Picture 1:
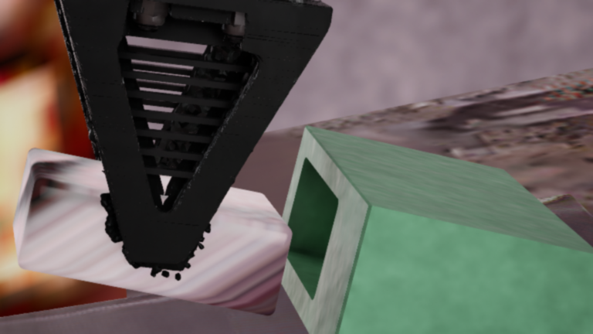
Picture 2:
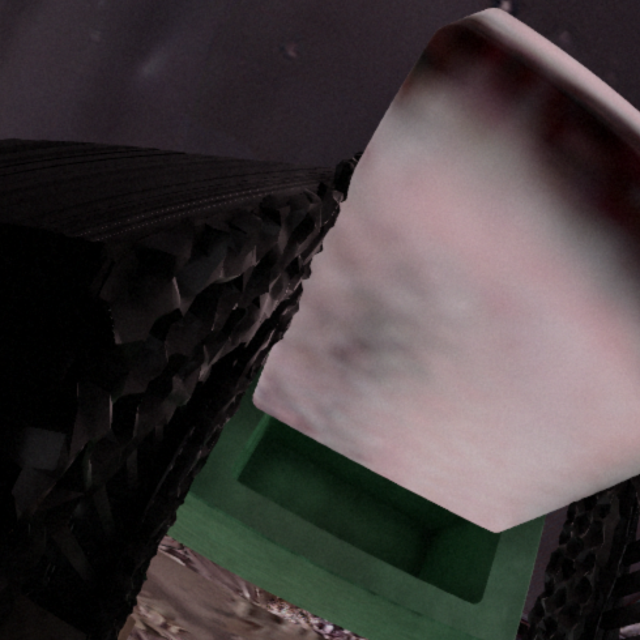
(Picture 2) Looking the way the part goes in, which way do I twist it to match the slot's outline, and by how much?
Clockwise, 3°

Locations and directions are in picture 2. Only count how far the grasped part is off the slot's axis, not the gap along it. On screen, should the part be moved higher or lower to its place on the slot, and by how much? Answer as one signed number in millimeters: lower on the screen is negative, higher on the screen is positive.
-10 mm

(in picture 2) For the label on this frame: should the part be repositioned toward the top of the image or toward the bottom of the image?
Bottom

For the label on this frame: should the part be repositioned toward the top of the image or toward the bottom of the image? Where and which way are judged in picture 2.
Bottom

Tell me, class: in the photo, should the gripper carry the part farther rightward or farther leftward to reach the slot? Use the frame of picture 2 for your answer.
It should carry it farther rightward.
